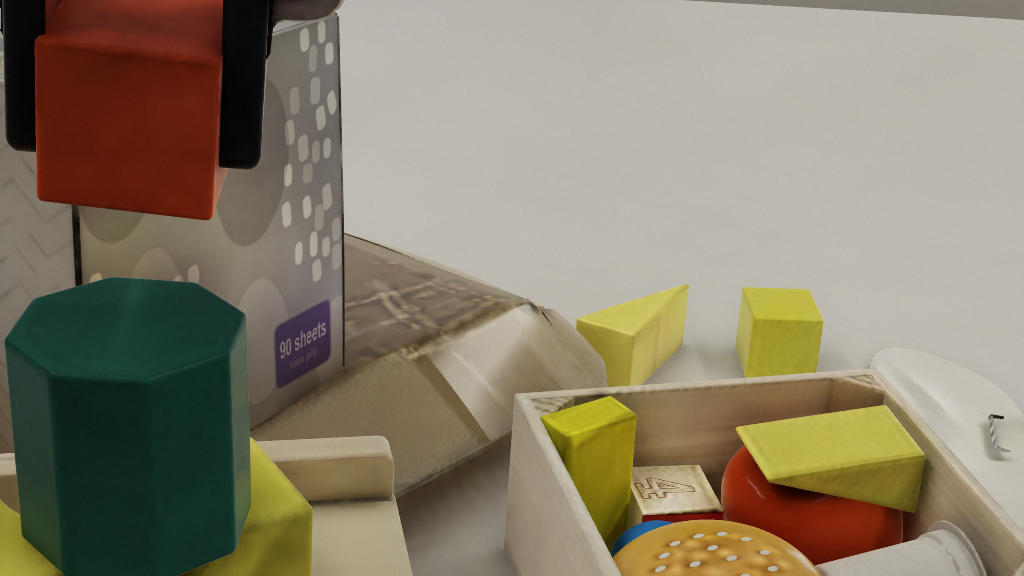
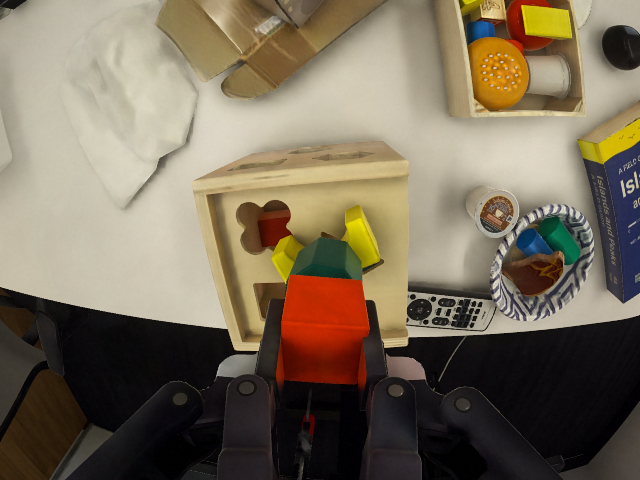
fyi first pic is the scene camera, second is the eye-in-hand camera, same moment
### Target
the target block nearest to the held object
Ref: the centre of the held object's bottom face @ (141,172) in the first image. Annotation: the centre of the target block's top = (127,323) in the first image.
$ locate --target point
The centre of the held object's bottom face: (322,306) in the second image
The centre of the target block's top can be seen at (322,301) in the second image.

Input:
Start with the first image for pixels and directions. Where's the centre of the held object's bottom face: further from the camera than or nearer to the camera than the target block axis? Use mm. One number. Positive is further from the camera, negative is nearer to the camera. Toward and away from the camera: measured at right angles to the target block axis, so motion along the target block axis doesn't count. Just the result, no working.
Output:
11.9
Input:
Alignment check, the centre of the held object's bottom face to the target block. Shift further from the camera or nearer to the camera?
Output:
nearer
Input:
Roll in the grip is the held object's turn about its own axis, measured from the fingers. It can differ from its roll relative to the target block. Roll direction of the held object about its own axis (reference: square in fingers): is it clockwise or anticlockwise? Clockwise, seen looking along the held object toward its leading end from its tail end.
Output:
clockwise
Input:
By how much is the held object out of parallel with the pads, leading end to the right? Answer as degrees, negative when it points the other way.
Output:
0
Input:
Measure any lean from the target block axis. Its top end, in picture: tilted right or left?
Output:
right
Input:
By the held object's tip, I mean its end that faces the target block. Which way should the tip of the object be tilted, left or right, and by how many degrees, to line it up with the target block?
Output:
Right, 3 degrees
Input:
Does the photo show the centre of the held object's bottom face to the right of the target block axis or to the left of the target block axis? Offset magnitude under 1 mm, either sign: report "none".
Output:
right
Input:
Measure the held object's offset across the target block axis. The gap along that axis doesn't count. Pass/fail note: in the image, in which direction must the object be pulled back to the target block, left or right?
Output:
Left
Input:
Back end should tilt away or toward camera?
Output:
away
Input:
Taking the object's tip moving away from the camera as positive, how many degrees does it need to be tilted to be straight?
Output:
-5°
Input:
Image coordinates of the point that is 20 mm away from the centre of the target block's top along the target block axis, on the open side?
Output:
(122,215)
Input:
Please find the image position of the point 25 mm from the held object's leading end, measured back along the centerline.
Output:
(144,36)
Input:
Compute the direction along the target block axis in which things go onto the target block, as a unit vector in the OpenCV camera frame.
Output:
[-0.06, 0.90, 0.43]
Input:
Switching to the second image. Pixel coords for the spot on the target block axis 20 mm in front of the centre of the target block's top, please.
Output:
(319,325)
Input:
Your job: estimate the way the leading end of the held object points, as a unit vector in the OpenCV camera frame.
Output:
[0.02, -0.45, 0.89]
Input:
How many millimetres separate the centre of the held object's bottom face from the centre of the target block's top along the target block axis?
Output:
22.7 mm
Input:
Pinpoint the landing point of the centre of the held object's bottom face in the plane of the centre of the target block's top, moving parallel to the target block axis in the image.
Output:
(326,280)
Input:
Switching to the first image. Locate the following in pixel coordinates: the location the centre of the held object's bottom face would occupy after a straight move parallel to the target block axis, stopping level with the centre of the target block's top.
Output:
(145,292)
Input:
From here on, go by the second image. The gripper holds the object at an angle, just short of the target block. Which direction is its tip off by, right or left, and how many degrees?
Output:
Left, 4 degrees
